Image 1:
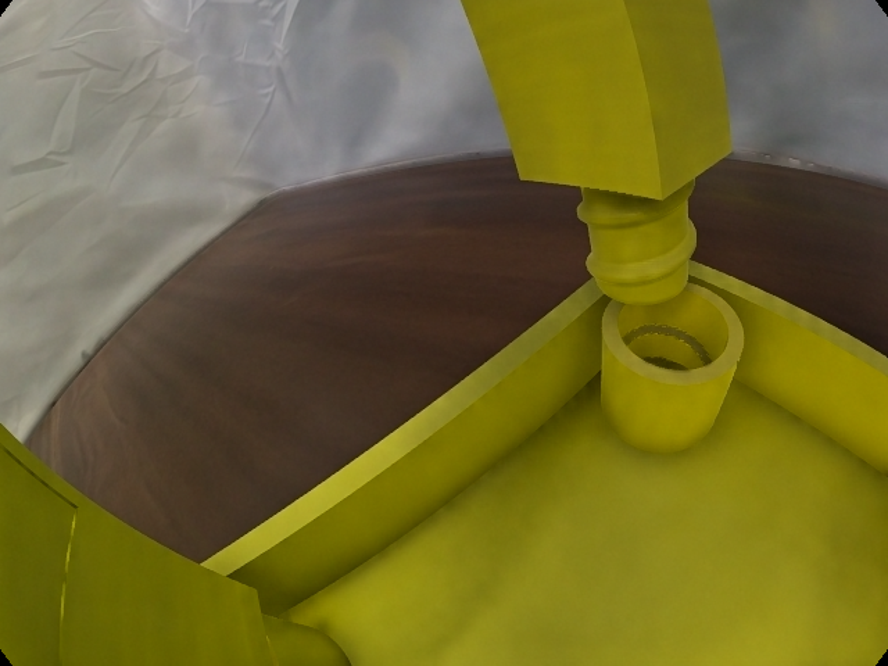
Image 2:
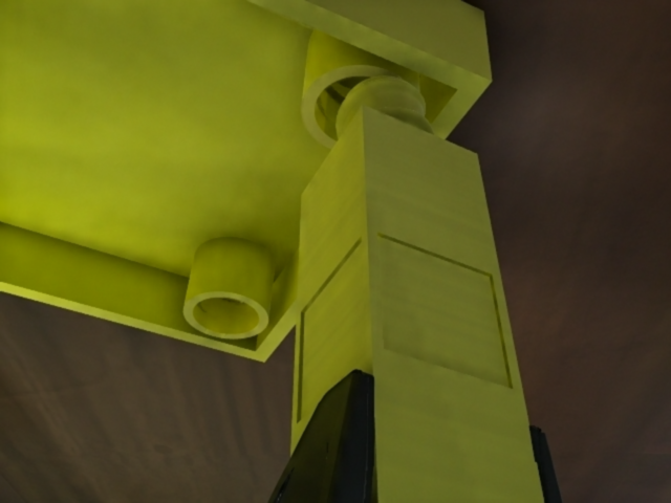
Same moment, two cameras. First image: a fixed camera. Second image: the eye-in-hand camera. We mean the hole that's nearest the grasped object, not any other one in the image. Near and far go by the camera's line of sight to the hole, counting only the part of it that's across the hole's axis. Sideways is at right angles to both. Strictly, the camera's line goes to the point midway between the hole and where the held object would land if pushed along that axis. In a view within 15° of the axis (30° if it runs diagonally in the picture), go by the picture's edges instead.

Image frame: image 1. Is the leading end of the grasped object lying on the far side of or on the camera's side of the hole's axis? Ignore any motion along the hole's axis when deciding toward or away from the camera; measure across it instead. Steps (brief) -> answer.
Image 1: leading end at (641, 277), hole at (674, 325)
Image 2: leading end at (383, 107), hole at (360, 113)
Let g be the gap along the axis, d the offset away from image 1's camera, and s the offset to the right in image 1
s ≈ -8.0 mm
In image 1 it looks 8.8 mm out along the axis: 0.74 g + 0.67 d + 0.04 s = 8.8
In image 2 it looks 5.7 mm across the axis (right is positive): 1.0 d + 0.03 s = 5.7
Solving: g = 6.9 mm, d = 5.9 mm
=> Far side
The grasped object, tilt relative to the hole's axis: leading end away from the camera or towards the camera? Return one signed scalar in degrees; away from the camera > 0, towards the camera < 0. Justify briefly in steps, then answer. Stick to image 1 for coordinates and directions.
If it were straight, the grasped object would be seen about 54° from end-on
It's seen about 58° from end-on
Its back end leans 58 - 54 = 4° away from the camera, so its leading end points towards the camera
=> -4
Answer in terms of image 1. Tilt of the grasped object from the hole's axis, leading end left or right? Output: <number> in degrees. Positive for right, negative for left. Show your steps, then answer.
Leading end at (641, 277)
50 mm back along its center line: (600, 27)
If it were straight, that would be at (620, 24)
The difference has a component of 21.7 px left
At about 5.97 px/mm, that's 21.7 / 5.97 = 3.6 mm
Its back end leans asin(3.6 / 50) = 4° that way, so its leading end points right
=> 4
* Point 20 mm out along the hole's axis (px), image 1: (683, 241)
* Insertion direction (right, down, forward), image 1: [0.29, 0.72, 0.63]
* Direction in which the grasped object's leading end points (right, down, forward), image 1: [0.33, 0.76, 0.56]
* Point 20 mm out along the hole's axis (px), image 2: (358, 166)
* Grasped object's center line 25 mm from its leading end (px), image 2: (387, 173)
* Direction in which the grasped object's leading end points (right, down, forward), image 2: [0.00, -0.74, 0.68]
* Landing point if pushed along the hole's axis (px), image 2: (383, 89)
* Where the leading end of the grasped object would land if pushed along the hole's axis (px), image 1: (640, 302)
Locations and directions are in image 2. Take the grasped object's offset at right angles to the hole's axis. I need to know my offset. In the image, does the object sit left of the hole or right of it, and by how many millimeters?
Right of it, 5.9 mm
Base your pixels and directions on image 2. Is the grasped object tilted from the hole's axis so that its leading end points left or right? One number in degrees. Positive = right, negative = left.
-3
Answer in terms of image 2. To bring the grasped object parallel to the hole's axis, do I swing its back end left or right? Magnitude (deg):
3° left
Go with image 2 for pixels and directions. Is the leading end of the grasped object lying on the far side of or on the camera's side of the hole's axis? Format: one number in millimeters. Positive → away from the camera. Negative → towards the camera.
-8.1
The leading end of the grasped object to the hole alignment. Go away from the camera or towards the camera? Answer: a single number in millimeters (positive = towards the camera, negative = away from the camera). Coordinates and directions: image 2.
-8.1
